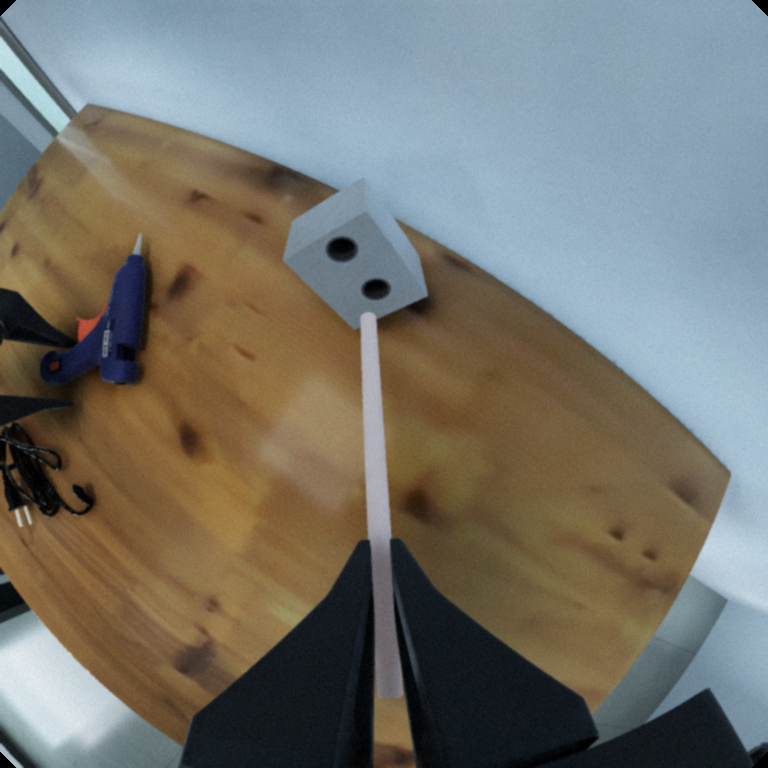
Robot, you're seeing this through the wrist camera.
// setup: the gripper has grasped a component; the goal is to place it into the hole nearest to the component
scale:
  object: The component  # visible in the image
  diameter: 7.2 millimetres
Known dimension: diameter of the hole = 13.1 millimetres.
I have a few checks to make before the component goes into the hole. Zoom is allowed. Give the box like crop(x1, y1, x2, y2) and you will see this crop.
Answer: crop(300, 220, 430, 350)
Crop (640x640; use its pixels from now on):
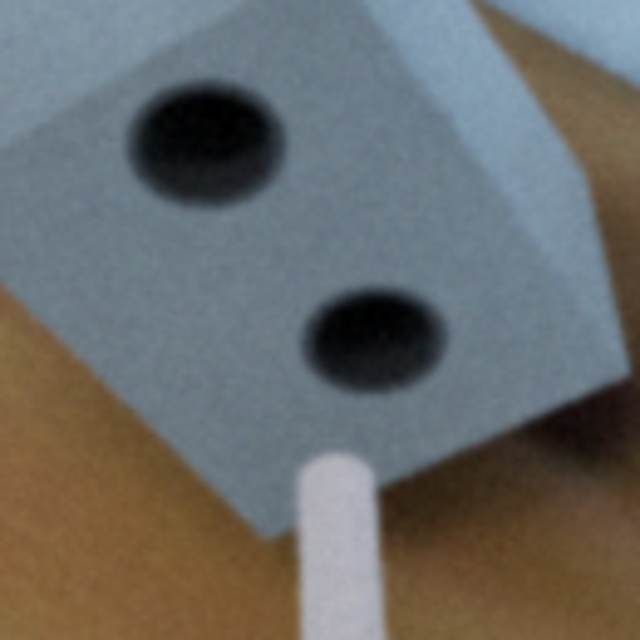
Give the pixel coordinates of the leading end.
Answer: (335, 478)
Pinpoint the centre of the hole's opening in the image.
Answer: (374, 342)
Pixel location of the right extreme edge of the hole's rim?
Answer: (435, 338)
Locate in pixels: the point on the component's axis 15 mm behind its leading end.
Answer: (341, 591)
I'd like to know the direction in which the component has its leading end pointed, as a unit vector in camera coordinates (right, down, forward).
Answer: [-0.06, -0.79, 0.61]
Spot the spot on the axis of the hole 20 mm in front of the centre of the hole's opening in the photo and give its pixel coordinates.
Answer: (384, 473)
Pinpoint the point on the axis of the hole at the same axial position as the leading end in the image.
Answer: (389, 528)
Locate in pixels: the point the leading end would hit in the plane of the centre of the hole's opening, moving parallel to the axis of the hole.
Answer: (326, 292)
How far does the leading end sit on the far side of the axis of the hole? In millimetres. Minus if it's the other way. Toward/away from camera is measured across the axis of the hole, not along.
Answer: -7.4
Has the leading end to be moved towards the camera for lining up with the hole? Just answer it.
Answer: No
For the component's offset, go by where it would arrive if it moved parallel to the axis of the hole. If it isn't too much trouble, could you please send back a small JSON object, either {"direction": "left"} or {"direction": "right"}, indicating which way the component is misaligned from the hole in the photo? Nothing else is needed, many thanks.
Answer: {"direction": "left"}
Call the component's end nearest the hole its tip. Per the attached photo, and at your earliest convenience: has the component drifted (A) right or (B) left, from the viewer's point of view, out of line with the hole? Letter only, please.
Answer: B
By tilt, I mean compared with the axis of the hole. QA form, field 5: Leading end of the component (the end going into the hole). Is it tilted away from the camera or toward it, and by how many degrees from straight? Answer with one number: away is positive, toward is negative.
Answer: 3.8°
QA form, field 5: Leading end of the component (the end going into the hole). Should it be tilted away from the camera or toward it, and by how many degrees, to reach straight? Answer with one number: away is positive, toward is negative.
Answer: -3.8°
